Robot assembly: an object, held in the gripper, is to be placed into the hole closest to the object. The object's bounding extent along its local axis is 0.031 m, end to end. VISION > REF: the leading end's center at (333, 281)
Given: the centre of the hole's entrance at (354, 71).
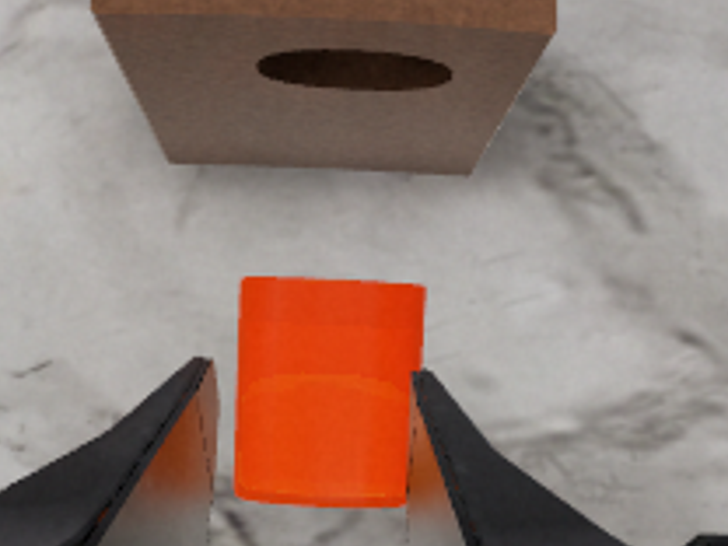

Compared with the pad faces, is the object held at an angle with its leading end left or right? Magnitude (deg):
Right, 0.3°
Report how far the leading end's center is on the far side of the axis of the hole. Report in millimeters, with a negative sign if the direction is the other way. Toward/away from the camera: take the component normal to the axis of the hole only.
4
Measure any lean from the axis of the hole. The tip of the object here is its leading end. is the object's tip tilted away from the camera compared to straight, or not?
no
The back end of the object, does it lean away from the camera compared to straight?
Yes
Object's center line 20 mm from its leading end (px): (326, 423)
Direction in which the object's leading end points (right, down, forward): [0.05, -0.99, -0.11]
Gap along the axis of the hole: 30 mm
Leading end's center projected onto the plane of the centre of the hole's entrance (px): (342, 80)
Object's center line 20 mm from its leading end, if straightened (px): (327, 423)
